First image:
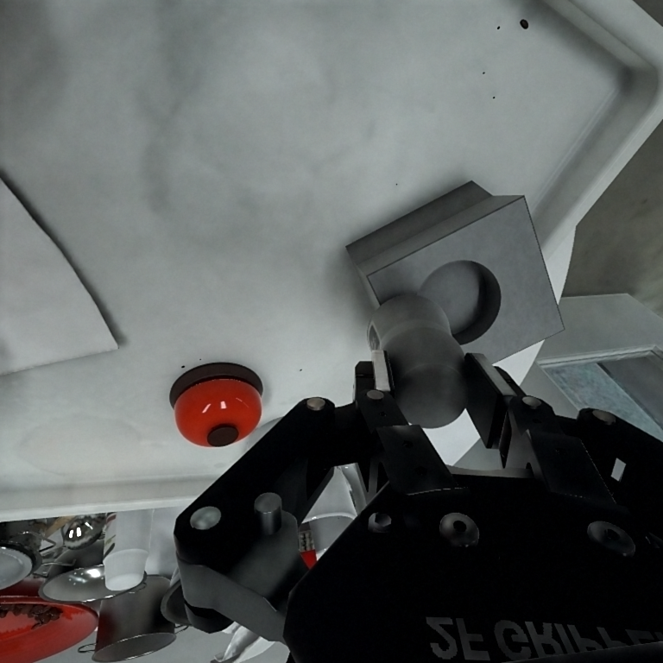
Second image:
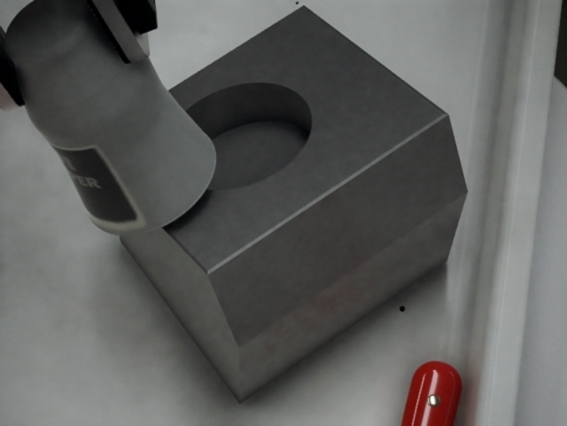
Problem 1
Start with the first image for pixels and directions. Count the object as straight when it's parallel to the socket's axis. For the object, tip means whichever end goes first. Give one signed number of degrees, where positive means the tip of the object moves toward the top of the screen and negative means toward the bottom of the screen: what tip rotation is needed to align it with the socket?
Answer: -2
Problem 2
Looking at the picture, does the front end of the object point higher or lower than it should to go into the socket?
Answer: higher
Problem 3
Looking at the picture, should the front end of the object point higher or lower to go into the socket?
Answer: lower
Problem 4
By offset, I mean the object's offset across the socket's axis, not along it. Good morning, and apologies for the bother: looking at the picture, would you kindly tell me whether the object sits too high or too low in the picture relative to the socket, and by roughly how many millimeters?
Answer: Too low, by 14.9 mm
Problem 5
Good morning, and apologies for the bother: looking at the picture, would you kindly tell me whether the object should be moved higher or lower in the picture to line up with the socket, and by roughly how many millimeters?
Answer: Higher, by 14.9 mm
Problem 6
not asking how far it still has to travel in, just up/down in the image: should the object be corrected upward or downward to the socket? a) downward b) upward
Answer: b
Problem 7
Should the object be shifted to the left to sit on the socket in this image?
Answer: No
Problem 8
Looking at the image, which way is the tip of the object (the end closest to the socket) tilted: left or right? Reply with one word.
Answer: right
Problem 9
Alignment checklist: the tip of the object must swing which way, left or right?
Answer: left
